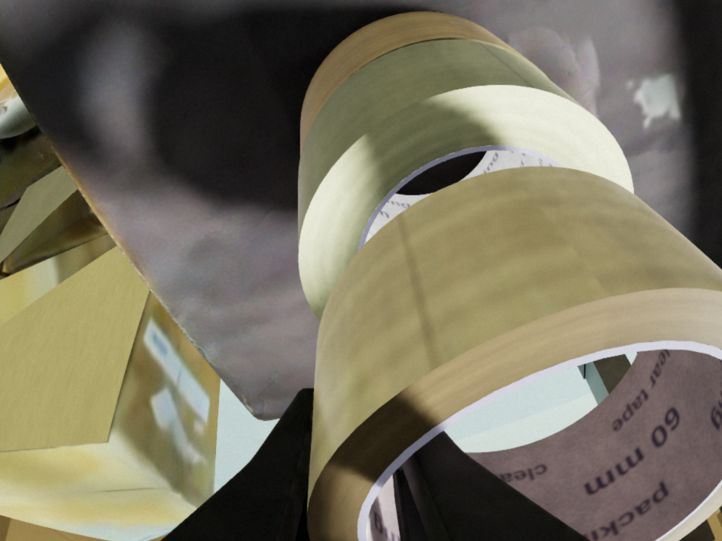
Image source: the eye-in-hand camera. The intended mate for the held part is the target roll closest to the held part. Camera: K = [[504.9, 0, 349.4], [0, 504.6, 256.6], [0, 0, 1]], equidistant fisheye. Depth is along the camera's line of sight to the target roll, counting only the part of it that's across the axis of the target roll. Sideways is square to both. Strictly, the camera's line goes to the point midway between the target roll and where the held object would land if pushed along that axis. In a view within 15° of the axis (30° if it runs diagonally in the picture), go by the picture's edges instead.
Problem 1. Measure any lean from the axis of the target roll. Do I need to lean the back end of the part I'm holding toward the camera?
No.
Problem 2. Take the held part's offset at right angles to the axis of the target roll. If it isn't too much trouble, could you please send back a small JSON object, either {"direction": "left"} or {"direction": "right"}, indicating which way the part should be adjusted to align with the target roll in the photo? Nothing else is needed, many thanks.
{"direction": "right"}
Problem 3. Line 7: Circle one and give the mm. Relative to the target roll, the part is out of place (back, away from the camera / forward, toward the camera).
Forward, toward the camera, 5.4 mm
